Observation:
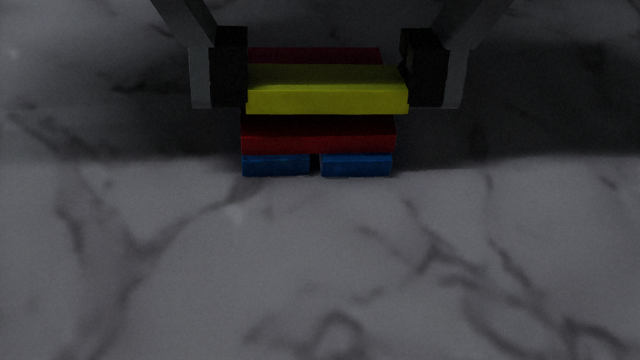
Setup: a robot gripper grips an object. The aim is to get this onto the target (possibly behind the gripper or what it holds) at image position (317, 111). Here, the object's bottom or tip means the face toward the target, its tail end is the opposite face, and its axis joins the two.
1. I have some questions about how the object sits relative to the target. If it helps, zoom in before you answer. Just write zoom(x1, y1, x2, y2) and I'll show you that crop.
zoom(190, 0, 480, 290)
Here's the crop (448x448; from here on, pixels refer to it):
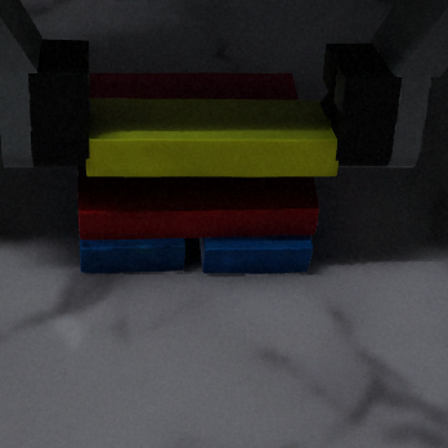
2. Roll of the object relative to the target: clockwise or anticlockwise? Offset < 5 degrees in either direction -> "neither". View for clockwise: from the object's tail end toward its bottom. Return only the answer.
neither
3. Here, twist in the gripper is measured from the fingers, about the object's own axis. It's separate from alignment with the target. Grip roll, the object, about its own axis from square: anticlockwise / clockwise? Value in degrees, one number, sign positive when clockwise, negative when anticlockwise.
-0.2
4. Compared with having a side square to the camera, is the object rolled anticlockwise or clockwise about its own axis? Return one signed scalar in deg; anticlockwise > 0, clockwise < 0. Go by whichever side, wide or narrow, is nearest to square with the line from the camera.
6.4
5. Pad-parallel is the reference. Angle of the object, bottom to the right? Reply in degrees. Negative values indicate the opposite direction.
-0.1
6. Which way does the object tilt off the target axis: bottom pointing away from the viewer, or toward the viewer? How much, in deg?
Toward, 19.5 degrees
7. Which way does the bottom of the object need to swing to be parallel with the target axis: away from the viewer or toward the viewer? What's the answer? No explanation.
Away
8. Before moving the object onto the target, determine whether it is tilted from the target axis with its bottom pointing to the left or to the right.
Right
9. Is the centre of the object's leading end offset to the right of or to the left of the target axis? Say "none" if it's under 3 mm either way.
none
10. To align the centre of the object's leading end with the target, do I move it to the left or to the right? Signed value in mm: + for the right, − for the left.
-1.8
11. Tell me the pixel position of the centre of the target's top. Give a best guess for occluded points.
(196, 172)
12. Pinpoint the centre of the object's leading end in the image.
(207, 154)
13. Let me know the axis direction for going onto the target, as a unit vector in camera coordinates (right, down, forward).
[-0.06, 0.65, 0.76]
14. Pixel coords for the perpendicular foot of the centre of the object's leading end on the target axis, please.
(198, 152)
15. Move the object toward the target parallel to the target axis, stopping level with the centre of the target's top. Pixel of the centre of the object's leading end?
(206, 174)
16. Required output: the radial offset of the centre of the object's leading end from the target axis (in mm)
1.8 mm
